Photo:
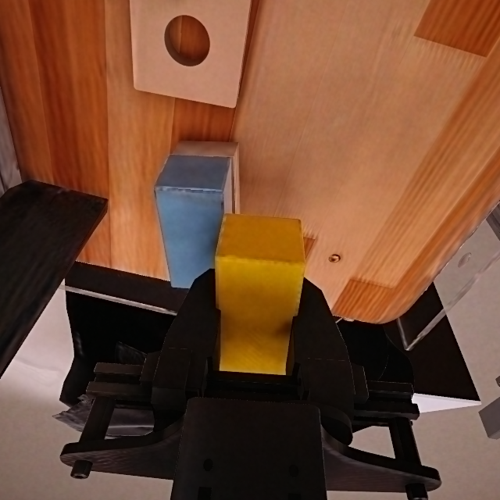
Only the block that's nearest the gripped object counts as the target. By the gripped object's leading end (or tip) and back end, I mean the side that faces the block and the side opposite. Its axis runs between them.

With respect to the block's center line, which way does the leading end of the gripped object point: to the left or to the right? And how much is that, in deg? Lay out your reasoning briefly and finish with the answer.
Leading end at (258, 277)
20 mm back along its center line: (255, 311)
If it were straight, that would be at (255, 316)
The difference has a component of 0.7 px to the left
At about 2.66 px/mm, that's 0.7 / 2.66 = 0.3 mm
Its back end leans asin(0.3 / 20) = 1° that way, so its leading end points to the right
Answer: 1 degree right

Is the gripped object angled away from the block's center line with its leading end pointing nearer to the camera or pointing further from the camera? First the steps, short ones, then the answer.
If it were straight, the gripped object would be seen about 46° from end-on
It's seen about 39° from end-on
Its back end leans 46 - 39 = 7° nearer to the camera, so its leading end points further from the camera
Answer: further

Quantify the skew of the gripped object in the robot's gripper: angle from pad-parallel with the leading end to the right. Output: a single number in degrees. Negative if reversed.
1

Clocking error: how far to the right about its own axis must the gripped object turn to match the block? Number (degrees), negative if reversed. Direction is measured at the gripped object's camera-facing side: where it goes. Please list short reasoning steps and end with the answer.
Across its leading end, its midline runs from (223, 275) to (293, 280)
Matched to the block, that would run from (223, 275) to (293, 279)
So it's rolled about 1° to the right
Answer: -1

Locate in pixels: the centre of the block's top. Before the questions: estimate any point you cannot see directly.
(193, 245)

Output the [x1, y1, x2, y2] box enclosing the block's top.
[151, 186, 227, 292]

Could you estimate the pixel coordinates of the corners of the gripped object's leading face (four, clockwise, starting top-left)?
(223, 211), (301, 216), (286, 330), (223, 326)

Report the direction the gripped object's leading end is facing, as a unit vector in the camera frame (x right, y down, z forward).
[0.06, -0.56, 0.82]

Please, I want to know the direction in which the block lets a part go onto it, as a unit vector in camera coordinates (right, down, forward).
[0.07, -0.67, 0.74]

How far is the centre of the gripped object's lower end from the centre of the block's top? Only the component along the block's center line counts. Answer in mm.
16.3 mm

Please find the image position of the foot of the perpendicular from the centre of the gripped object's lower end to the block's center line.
(186, 271)

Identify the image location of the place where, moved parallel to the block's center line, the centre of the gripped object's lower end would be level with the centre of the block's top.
(260, 251)
